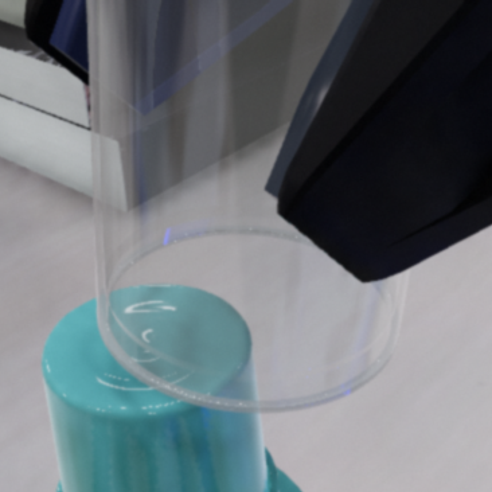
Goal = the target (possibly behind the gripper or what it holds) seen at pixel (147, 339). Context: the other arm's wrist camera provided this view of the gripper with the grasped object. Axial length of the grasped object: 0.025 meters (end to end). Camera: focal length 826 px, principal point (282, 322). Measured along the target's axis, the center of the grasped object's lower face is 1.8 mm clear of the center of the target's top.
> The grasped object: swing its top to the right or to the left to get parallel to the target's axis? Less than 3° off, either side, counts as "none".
left
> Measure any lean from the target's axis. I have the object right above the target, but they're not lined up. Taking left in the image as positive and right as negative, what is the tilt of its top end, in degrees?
-5°
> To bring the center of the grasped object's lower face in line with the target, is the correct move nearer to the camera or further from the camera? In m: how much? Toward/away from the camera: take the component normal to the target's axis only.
0.000 m
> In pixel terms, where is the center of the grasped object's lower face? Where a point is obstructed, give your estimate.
(250, 308)
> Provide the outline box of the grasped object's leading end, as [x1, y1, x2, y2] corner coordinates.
[97, 230, 398, 413]
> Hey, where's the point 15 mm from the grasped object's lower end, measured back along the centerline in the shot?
(265, 100)
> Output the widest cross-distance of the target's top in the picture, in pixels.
215
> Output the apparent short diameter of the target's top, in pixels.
132
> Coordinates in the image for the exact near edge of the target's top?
(146, 413)
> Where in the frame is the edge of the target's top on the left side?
(37, 348)
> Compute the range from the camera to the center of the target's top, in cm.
5.8 cm
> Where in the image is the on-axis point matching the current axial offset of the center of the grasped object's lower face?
(144, 319)
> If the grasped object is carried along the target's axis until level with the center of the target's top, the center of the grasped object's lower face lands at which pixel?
(250, 329)
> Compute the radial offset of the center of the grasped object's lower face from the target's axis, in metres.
0.007
